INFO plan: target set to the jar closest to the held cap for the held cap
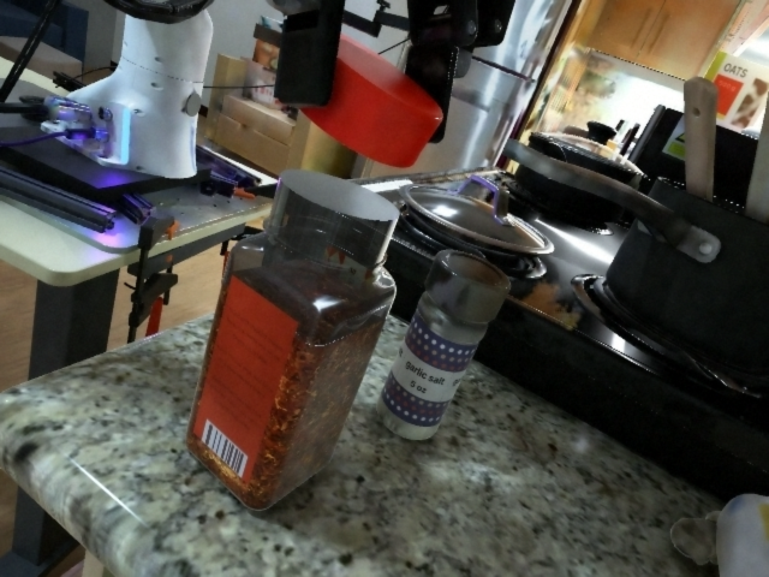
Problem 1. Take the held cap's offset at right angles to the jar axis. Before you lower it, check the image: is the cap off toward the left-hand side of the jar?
Yes

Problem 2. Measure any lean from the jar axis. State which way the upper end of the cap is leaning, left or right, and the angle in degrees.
Right, 13 degrees

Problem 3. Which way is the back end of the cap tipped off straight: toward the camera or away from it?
The back end is tipped toward the camera.

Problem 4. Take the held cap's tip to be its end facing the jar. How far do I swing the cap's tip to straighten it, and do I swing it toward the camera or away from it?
9°, toward the camera
